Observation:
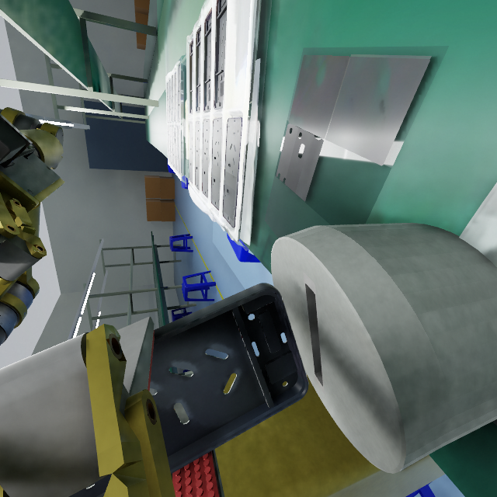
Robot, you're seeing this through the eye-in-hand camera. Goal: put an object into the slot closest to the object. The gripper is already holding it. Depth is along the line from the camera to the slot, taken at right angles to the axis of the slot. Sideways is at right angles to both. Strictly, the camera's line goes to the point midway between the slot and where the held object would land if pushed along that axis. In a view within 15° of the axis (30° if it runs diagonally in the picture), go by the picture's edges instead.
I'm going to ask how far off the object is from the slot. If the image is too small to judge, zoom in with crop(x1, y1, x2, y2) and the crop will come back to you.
crop(50, 170, 340, 460)
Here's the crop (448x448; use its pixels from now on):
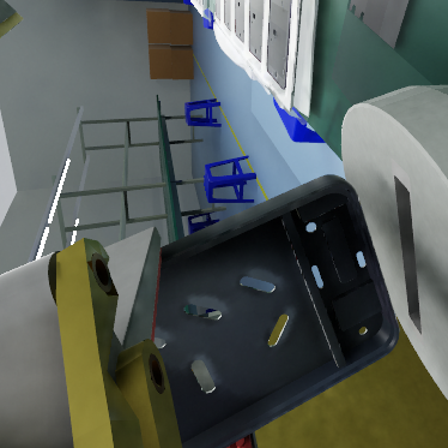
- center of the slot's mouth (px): (409, 263)
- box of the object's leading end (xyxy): [345, 175, 403, 337]
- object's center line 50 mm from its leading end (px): (246, 325)
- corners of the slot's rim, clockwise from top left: (393, 173), (409, 191), (421, 336), (409, 316)
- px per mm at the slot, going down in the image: 3.0
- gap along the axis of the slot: 10.8 mm
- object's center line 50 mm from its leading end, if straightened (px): (243, 315)
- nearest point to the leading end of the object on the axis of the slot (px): (382, 275)
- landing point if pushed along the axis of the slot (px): (402, 248)

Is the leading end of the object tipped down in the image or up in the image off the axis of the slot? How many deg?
up, 3.7°

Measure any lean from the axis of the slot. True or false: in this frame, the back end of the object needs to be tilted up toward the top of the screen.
True

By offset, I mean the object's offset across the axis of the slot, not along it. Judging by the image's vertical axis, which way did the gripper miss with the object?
Up

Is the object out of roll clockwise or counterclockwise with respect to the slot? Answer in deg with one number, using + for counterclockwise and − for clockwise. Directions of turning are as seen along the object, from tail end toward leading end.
15.2

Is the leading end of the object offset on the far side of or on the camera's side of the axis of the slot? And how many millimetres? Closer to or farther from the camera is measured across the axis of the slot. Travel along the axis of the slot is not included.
far side, 0.1 mm

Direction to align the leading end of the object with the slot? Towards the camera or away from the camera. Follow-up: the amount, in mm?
towards, 0.1 mm

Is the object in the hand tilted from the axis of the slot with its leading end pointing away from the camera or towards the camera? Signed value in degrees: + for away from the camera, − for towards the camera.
0.8
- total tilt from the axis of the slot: 3.8°
